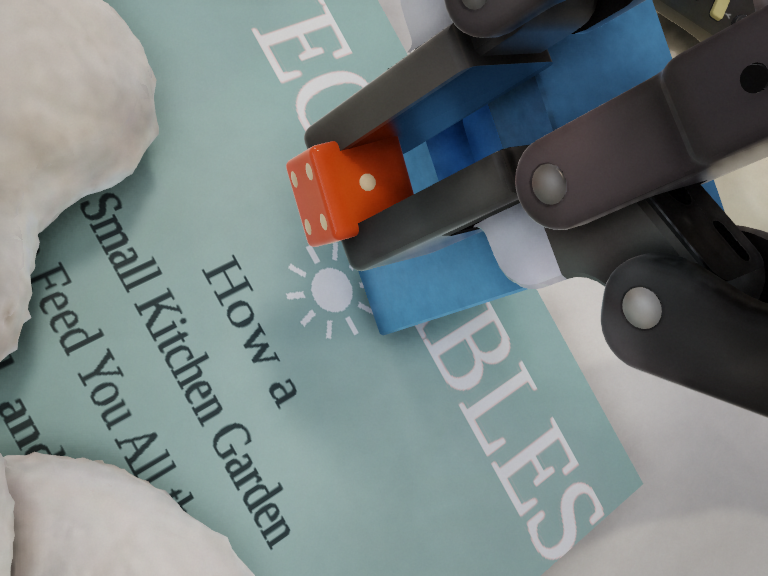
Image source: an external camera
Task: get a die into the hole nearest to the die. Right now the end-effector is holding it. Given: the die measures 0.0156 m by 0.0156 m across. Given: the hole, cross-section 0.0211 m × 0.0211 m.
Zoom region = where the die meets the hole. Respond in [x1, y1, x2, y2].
[240, 0, 610, 370]
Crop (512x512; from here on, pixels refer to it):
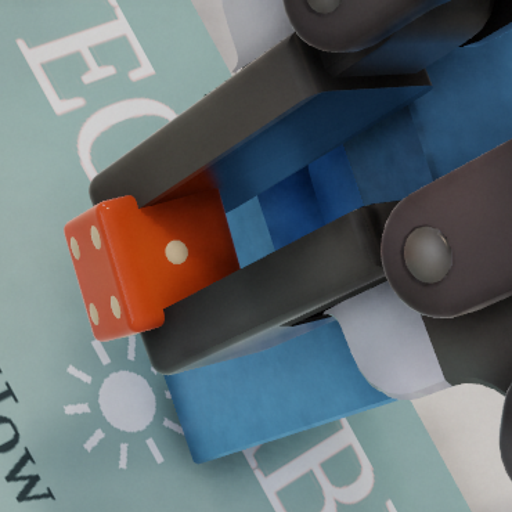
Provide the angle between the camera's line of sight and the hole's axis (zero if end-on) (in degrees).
54 degrees
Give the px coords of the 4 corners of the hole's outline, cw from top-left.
[248, 170], [332, 110], [387, 275], [297, 318]
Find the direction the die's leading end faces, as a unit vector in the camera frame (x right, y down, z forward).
[0.89, -0.28, 0.37]
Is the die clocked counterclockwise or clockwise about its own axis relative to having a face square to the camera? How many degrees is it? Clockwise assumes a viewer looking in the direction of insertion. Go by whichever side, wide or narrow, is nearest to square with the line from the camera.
Counterclockwise, 3 degrees
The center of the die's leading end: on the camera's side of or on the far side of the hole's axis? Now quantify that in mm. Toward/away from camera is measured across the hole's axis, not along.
0 mm
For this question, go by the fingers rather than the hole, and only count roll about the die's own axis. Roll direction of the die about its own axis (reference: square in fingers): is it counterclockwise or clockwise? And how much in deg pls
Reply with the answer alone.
Clockwise, 9 degrees
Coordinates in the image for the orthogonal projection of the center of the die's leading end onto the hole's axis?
[210, 243]
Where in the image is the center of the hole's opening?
[313, 219]
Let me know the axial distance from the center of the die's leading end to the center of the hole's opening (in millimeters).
16 mm
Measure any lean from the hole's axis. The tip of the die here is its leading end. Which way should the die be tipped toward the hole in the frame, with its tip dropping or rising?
dropping
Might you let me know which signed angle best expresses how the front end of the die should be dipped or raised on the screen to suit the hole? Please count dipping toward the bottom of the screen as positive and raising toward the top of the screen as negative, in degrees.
+2°
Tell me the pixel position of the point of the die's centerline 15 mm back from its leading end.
[98, 276]
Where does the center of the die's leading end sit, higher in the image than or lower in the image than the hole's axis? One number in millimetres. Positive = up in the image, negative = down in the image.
0
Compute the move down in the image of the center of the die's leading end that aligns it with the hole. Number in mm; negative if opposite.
0
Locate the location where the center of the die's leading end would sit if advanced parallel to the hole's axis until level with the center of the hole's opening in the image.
[314, 223]
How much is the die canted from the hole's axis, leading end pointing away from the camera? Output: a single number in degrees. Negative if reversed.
-7
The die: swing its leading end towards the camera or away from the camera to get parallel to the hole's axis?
Away
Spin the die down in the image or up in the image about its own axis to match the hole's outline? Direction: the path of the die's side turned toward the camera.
Up
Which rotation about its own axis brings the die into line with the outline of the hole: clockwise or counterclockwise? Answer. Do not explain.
Counterclockwise
